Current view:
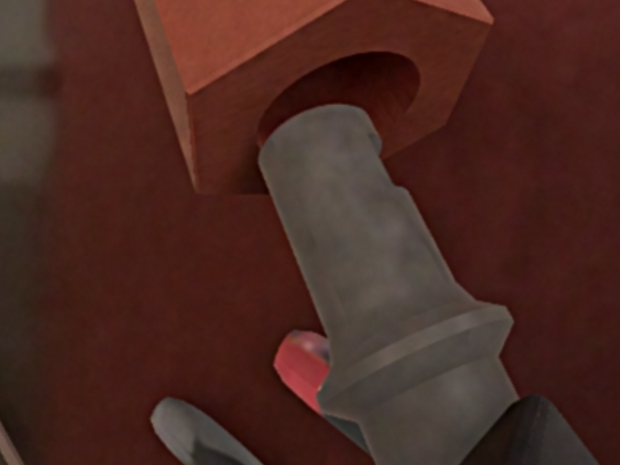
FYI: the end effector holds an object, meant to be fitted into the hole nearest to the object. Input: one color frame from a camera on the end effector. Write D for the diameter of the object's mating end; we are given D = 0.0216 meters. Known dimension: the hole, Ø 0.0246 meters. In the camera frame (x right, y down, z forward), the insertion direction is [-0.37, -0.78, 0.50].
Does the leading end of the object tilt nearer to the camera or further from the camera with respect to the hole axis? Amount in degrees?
0 degrees
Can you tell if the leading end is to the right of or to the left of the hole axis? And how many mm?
5 mm left
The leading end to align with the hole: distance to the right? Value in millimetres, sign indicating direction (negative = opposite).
5
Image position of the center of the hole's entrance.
(340, 112)
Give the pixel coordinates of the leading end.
(312, 137)
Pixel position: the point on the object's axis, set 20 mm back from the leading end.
(372, 267)
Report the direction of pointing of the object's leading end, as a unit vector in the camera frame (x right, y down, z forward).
[-0.38, -0.79, 0.49]
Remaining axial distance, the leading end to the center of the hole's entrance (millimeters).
2 mm
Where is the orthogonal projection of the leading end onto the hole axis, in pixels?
(345, 123)
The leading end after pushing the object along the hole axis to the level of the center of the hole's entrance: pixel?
(307, 126)
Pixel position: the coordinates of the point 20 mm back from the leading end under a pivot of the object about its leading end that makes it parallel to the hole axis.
(371, 267)
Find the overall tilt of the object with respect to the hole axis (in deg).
1
